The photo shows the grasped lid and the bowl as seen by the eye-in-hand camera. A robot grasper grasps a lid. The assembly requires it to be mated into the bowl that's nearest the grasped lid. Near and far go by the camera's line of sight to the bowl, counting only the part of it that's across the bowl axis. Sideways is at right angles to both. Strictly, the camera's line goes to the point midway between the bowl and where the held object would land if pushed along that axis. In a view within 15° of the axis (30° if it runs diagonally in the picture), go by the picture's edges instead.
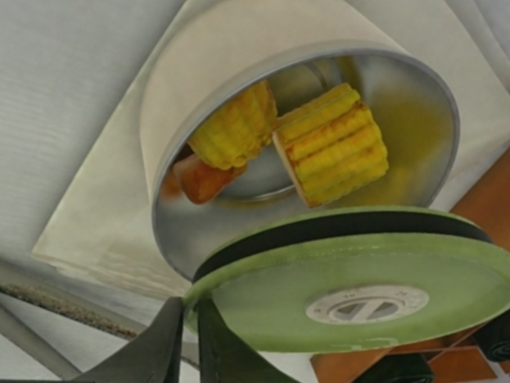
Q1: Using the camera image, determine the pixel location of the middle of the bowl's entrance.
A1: (301, 207)

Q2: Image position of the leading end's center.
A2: (327, 280)

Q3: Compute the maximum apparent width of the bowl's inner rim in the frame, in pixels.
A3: 321 px

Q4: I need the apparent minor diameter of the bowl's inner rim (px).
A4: 203 px

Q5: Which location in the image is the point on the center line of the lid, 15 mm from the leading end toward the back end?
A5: (333, 317)

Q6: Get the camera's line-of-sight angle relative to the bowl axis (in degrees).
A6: 50 deg

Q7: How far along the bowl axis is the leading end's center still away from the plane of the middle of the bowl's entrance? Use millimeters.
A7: 20.2 mm

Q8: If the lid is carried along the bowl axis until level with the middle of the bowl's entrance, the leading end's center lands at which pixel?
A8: (309, 243)

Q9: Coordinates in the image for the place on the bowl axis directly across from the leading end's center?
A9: (321, 246)

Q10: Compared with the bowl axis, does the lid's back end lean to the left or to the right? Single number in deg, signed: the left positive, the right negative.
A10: +16

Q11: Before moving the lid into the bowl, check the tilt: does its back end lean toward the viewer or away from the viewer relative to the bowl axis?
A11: Away

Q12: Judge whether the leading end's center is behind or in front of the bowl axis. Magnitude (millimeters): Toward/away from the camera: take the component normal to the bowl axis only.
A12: Behind, 23.8 mm

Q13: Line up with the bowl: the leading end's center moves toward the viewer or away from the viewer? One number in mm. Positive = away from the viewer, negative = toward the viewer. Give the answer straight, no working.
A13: -23.8

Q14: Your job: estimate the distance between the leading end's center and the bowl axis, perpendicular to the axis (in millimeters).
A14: 24.1 mm
